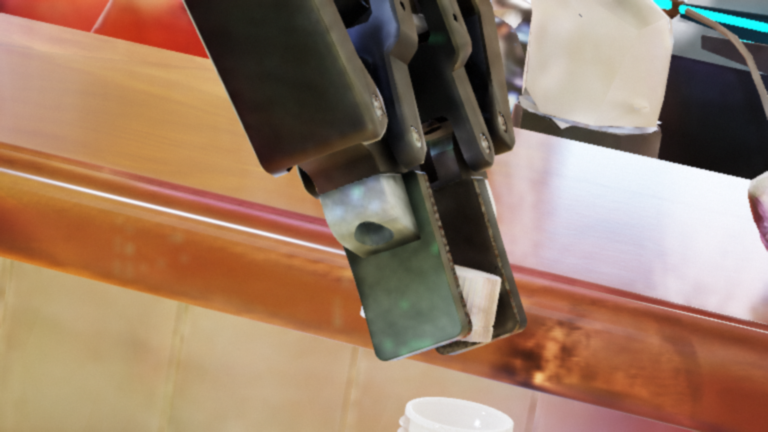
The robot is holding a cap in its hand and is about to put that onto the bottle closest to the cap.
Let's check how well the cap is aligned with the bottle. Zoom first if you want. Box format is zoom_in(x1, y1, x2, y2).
zoom_in(270, 42, 660, 432)
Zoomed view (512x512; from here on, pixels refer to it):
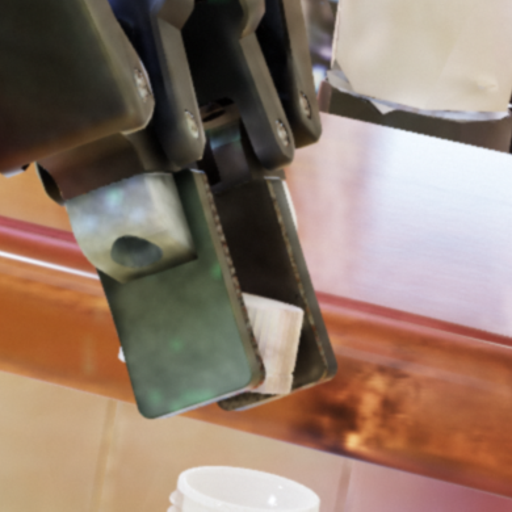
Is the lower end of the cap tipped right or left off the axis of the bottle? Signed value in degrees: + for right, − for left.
-1
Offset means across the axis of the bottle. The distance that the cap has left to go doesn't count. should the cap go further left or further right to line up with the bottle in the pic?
further right
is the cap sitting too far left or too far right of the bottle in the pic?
too far left
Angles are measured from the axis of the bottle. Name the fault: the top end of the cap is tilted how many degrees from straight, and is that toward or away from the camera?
9 degrees away from the camera
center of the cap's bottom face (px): [203, 375]
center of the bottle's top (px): [249, 488]
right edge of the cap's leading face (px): [290, 393]
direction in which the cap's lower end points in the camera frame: [-0.20, 0.98, 0.06]
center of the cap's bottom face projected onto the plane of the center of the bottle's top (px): [186, 475]
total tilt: 9 deg
